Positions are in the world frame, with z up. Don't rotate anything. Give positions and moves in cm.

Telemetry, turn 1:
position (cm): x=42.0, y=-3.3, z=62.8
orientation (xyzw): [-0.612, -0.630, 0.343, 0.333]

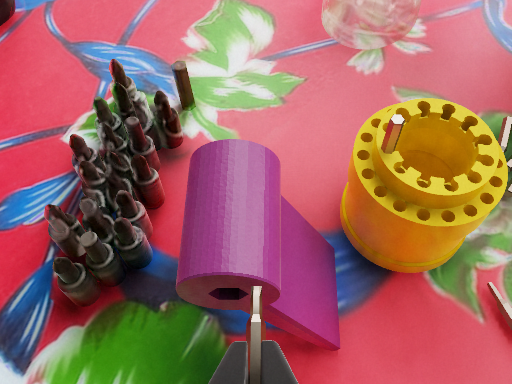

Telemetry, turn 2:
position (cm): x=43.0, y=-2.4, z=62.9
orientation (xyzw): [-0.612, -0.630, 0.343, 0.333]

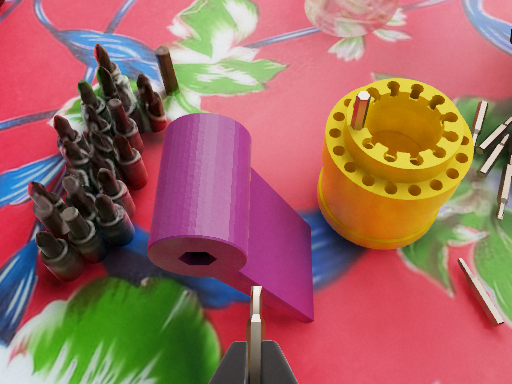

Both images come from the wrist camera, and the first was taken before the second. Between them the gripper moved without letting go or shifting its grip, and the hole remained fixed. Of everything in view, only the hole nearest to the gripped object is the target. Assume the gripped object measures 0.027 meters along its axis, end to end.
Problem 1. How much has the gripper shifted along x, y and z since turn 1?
x=1.0, y=0.9, z=0.1
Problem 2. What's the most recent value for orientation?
[-0.612, -0.630, 0.343, 0.333]
